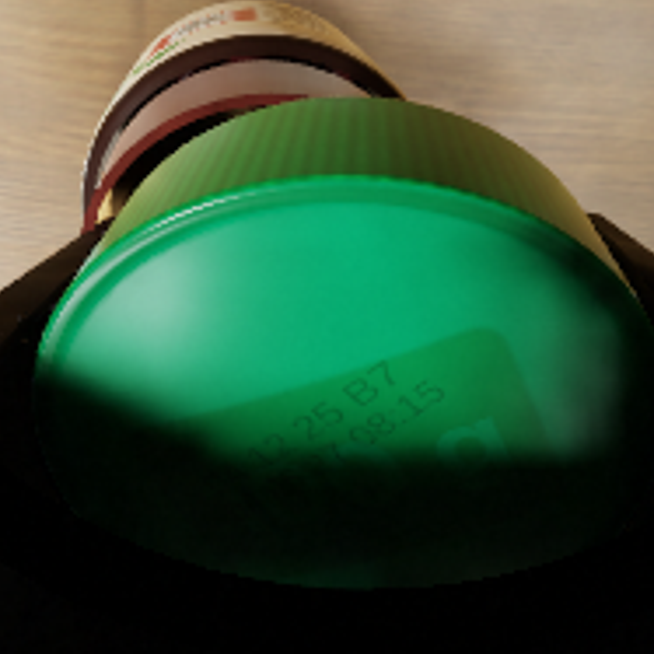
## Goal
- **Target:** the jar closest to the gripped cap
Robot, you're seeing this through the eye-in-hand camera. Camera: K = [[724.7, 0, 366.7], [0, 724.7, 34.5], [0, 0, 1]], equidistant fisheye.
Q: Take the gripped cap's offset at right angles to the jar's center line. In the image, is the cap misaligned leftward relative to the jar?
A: No
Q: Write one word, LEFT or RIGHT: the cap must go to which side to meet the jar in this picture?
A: LEFT
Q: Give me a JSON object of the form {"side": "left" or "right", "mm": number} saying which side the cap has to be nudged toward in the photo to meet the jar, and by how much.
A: {"side": "left", "mm": 8.7}
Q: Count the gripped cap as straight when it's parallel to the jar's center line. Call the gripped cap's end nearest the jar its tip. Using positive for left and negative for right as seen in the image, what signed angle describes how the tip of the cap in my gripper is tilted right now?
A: -11°
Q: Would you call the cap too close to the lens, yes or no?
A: No
